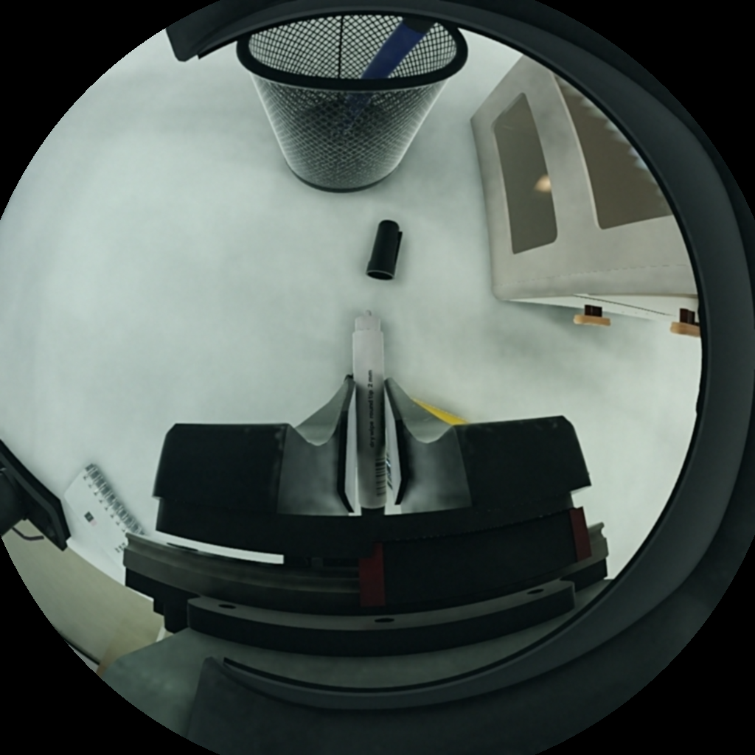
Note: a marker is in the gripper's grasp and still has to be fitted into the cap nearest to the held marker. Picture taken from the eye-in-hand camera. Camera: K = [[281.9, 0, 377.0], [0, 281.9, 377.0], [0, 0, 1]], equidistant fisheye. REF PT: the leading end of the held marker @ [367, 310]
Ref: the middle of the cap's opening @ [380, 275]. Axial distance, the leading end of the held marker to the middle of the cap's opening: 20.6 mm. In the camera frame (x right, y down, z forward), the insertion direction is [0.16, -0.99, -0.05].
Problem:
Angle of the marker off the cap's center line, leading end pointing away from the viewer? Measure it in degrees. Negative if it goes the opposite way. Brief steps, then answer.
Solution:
If it were straight, the marker would be seen about 80° from end-on
It's seen about 70° from end-on
Its back end leans 80 - 70 = 10° toward the viewer, so its leading end points away from the viewer
=> +10
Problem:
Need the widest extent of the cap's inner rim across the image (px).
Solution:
25
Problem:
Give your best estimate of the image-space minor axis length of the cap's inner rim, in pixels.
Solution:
8
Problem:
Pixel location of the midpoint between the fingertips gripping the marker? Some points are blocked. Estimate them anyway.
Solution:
[368, 376]
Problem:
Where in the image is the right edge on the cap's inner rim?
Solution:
[392, 278]
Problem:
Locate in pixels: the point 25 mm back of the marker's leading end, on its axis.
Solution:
[368, 356]
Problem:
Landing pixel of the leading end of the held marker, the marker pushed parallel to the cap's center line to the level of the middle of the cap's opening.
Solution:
[374, 274]
